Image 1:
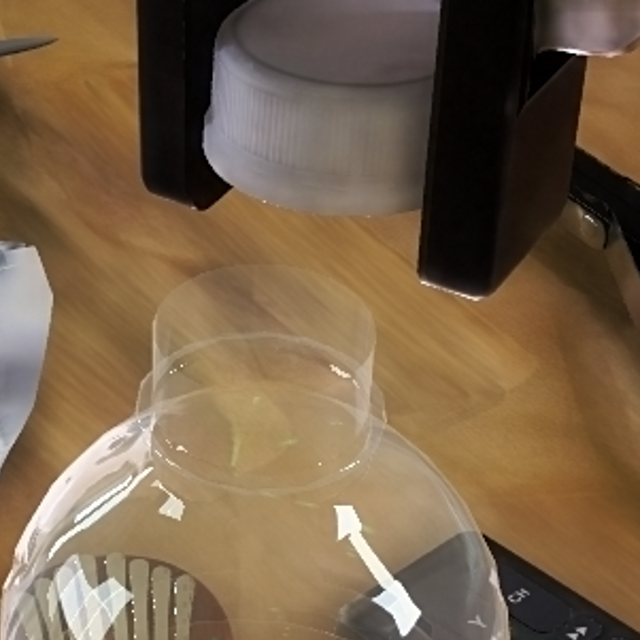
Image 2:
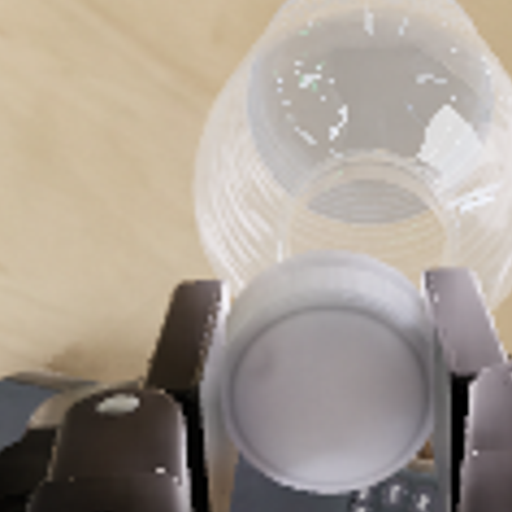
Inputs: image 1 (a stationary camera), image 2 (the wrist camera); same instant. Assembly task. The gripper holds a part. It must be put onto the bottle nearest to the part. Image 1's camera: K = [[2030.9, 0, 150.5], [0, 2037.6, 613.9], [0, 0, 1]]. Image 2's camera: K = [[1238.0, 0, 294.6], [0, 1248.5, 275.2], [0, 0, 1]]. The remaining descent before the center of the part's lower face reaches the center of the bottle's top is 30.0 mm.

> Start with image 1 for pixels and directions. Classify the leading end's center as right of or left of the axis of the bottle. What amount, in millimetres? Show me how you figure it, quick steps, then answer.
Leading end at x=344, y=148, bottle at x=260, y=401
Gap along the axis ≈ 30.0 mm
Pushed straight on, it lands at x=327, y=386
Its miss has a component of 65.2 px right
Scale that way ≈ 9.13 px/mm
Offset = 65.2 / 9.13 = 7.1 mm
=> 7.1 mm right
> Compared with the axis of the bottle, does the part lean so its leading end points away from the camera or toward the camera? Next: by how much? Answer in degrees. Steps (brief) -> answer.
If it were straight, the part would be seen about 59° from end-on
It's seen about 63° from end-on
Its back end leans 63 - 59 = 4° away from the camera, so its leading end points toward the camera
=> 4 deg toward
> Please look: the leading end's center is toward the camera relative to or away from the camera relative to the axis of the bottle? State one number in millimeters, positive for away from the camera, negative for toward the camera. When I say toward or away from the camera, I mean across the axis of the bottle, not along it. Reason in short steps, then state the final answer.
Image 1: leading end at x=344, y=148, bottle at x=260, y=401
Image 2: leading end at x=329, y=354, bottle at x=367, y=242
Let g be the gap along the axis, d the offset away from image 1's camera, and s the offset to the right in image 1
s ≈ 7.1 mm
In image 1 it looks 25.4 mm out along the axis: 0.78 g + 0.62 d - 0.01 s = 25.4
In image 2 it looks 14.2 mm out along the axis: 0.27 g + 0.83 d + 0.5 s = 14.2
Solving: g = 30.3 mm, d = 3.0 mm
=> 3.0
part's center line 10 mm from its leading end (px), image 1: x=351, y=53
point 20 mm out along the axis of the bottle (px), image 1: x=267, y=247
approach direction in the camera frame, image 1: [0.00, 0.71, 0.70]
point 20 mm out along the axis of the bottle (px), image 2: x=366, y=283
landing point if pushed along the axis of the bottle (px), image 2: x=336, y=283
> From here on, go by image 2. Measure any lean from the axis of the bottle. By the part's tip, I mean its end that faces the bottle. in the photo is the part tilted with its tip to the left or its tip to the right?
left
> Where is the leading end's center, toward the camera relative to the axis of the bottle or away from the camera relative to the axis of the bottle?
away
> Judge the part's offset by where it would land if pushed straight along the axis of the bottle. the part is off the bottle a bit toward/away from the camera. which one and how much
away, 6.6 mm
